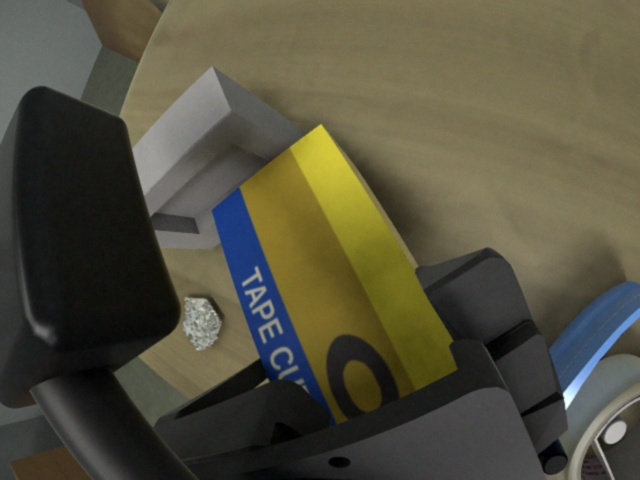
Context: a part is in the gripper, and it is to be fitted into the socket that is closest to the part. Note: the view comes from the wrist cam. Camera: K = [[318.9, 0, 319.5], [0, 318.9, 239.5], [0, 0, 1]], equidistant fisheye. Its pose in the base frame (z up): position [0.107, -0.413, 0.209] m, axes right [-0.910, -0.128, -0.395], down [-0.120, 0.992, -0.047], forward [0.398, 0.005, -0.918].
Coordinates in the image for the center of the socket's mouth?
(211, 197)

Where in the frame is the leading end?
(287, 186)

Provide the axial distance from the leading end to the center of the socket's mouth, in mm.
10 mm

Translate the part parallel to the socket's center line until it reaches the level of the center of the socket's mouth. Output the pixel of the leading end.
(281, 174)

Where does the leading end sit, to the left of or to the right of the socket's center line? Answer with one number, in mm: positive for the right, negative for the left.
+47

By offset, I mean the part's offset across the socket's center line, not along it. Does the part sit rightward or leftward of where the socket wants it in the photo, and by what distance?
Rightward, 47 mm

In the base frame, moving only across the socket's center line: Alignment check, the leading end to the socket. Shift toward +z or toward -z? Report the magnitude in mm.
+z, 29 mm

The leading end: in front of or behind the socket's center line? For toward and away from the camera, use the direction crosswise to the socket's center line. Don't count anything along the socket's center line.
Behind

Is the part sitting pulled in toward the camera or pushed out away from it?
Pushed out away from the camera, 8 mm.

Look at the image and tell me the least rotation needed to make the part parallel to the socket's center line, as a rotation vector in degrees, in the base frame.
[-10, -7, -5]

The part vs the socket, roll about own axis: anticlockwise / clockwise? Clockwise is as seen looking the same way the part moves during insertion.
Clockwise

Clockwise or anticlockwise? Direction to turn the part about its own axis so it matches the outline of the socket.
Anticlockwise

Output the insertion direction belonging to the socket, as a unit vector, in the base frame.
[0.58, -0.81, 0.00]

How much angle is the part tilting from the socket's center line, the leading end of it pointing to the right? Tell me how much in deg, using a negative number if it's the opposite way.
+2

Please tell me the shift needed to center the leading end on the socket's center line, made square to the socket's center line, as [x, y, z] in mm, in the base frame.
[30.4, 21.8, 29.1]

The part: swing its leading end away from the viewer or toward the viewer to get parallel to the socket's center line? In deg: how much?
Toward, 13°

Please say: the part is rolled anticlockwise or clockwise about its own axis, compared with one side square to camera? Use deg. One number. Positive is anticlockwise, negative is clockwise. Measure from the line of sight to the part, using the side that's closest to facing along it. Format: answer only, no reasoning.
+18
